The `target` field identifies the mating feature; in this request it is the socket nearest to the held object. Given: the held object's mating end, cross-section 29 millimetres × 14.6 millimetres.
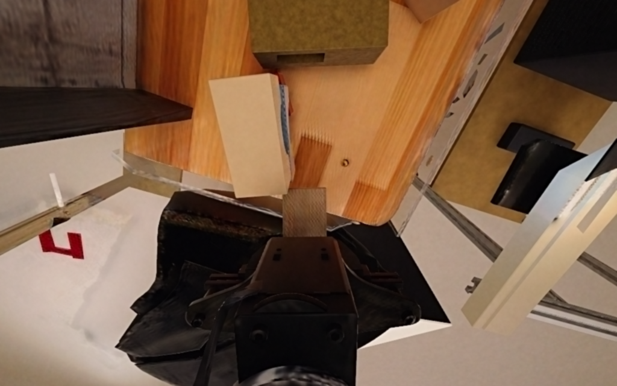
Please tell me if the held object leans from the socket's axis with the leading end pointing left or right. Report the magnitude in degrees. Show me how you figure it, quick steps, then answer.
Leading end at [304, 187]
30 mm back along its center line: [305, 231]
If it were straight, that would be at [305, 229]
The difference has a component of 0.9 px left
At about 1.42 px/mm, that's 0.9 / 1.42 = 0.6 mm
Its rear end leans asin(0.6 / 30) = 1° that way, so its leading end points right
Final answer: right, 1°
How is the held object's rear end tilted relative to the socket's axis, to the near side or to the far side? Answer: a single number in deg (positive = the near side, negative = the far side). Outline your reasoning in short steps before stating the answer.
If it were straight, the held object would be seen about 101° from end-on
It's seen about 91° from end-on
Its rear end leans 101 - 91 = 10° to the near side, so its leading end points to the far side
Final answer: 10
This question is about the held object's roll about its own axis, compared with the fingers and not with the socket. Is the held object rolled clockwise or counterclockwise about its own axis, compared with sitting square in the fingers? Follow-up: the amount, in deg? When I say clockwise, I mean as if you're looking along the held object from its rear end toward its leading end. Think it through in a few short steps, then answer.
Across its leading end, its midline runs from [283, 188] to [325, 187]
Square in the fingers, that would run from [283, 188] to [325, 187]
So it's rolled about 0°
Final answer: 0°
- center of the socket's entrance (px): [299, 58]
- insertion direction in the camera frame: [-0.03, -0.98, -0.20]
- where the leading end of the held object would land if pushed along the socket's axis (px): [299, 55]
